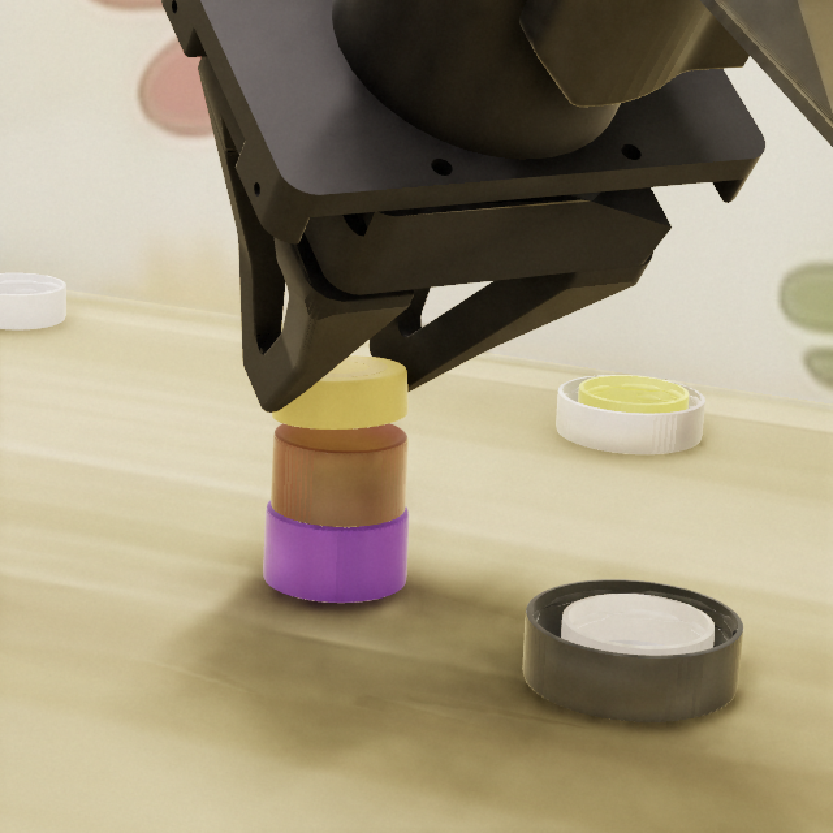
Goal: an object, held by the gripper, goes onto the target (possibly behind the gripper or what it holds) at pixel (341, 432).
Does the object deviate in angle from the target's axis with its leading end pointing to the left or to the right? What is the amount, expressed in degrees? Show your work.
Leading end at [340, 414]
10 mm back along its center line: [339, 368]
If it were straight, that would be at [341, 369]
The difference has a component of 2.8 px to the left
At about 4.66 px/mm, that's 2.8 / 4.66 = 0.6 mm
Its rear end leans asin(0.6 / 10) = 3° that way, so its leading end points to the right
Answer: 3° right

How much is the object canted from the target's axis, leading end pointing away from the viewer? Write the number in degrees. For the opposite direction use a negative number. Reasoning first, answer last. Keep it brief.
If it were straight, the object would be seen about 74° from end-on
It's seen about 77° from end-on
Its rear end leans 77 - 74 = 3° away from the viewer, so its leading end points toward the viewer
Answer: -3

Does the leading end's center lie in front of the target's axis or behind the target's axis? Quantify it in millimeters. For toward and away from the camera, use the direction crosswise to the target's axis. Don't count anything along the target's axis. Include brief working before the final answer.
Leading end at [340, 414], target at [341, 432]
Gap along the axis ≈ 4.3 mm
Pushed straight on, it lands at [339, 433]
Its miss has a component of 1.2 px toward the viewer
Scale that way ≈ 1.32 px/mm
Offset = 1.2 / 1.32 = 0.9 mm
Answer: 0.9 mm in front

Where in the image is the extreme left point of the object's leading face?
[271, 415]

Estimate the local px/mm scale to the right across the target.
4.6

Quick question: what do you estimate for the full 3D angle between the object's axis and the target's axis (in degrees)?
5
